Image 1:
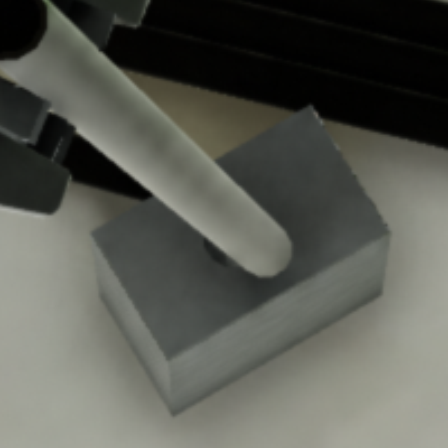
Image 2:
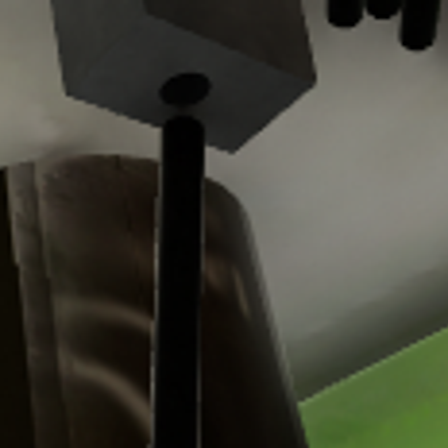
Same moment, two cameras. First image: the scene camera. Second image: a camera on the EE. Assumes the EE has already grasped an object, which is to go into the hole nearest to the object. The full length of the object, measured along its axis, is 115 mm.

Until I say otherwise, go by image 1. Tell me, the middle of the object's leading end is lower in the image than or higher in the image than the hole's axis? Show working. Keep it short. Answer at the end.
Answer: Leading end at (265, 250), hole at (234, 238)
Gap along the axis ≈ 2.3 mm
Pushed straight in, it lands at (265, 257)
Its miss has a component of 19.6 px down in the image
Scale that way ≈ 12.22 px/mm
Offset = 19.6 / 12.22 = 1.6 mm
Final answer: lower
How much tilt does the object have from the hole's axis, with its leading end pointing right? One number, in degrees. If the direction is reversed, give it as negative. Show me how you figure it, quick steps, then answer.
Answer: Leading end at (265, 250)
50 mm back along its center line: (180, 174)
If it were straight, that would be at (270, 71)
The difference has a component of 91.7 px left
At about 15.08 px/mm, that's 91.7 / 15.08 = 6.1 mm
Its tail end leans asin(6.1 / 50) = 7° that way, so its leading end points right
Final answer: +7
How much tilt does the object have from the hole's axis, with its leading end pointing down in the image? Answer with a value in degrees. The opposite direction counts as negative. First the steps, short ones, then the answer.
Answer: Leading end at (265, 250)
50 mm back along its center line: (180, 174)
If it were straight, that would be at (270, 71)
The difference has a component of 97.9 px down in the image
At about 14.49 px/mm, that's 97.9 / 14.49 = 6.8 mm
Its tail end leans asin(6.8 / 50) = 8° that way, so its leading end points up in the image
Final answer: -8
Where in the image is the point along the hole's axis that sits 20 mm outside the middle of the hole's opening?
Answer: (233, 173)
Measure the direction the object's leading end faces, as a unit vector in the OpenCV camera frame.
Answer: [0.18, 0.12, 0.98]
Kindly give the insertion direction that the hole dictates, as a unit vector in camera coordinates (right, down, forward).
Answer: [0.06, 0.26, 0.96]
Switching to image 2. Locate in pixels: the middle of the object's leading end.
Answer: (182, 131)
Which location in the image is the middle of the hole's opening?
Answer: (185, 89)
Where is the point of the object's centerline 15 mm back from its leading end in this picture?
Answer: (179, 270)
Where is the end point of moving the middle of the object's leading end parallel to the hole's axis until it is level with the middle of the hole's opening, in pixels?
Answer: (178, 110)
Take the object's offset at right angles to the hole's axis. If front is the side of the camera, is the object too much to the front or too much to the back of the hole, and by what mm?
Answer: Too much to the back, 2.8 mm.
